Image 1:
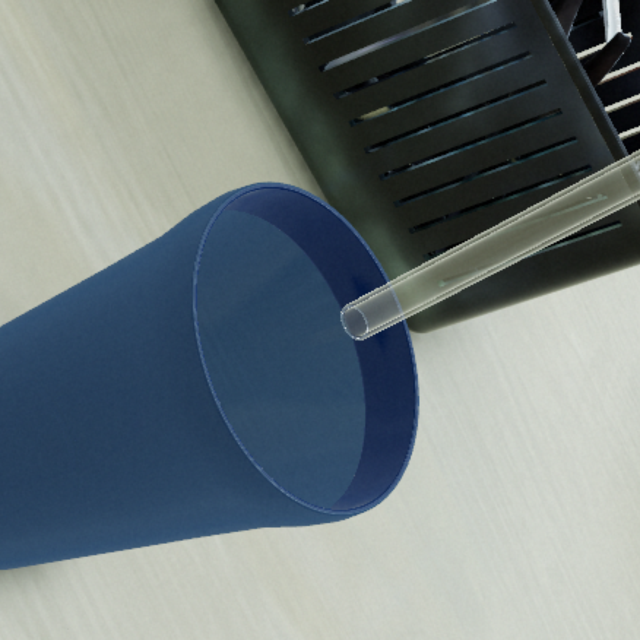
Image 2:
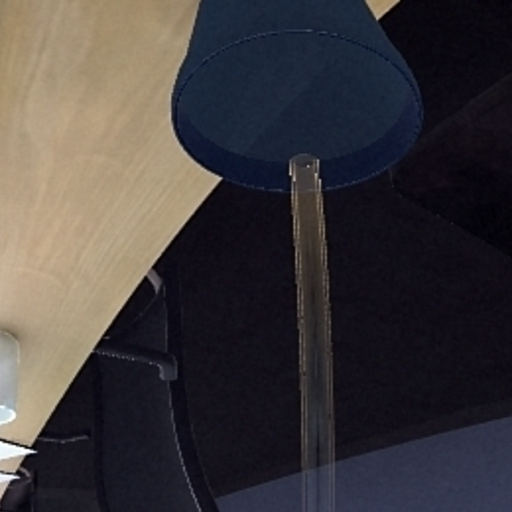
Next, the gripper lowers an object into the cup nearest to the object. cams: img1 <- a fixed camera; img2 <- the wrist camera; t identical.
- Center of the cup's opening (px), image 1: [311, 347]
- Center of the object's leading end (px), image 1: [354, 322]
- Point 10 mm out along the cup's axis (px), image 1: [342, 337]
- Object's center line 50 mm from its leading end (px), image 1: [501, 246]
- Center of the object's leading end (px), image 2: [303, 160]
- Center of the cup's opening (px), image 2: [298, 121]
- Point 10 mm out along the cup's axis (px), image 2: [300, 140]
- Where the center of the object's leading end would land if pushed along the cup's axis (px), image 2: [299, 128]
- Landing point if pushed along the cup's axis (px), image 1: [301, 341]

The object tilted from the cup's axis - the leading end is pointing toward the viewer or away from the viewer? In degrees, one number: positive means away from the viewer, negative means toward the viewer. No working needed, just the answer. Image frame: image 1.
4.8

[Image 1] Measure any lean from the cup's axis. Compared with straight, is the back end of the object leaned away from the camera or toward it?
Toward the camera

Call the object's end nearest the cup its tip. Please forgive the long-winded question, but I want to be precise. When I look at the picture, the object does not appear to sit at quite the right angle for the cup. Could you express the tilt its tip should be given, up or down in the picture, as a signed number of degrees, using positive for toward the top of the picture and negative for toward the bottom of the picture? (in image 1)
+6.0°

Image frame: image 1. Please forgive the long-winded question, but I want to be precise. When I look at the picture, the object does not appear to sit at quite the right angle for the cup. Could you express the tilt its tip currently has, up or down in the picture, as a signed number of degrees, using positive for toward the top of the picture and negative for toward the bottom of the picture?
-6.0°

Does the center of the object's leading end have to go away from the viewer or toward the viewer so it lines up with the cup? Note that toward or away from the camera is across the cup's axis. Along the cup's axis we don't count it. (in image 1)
Away

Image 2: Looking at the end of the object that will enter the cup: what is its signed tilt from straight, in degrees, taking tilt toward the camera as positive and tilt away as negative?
7.6°
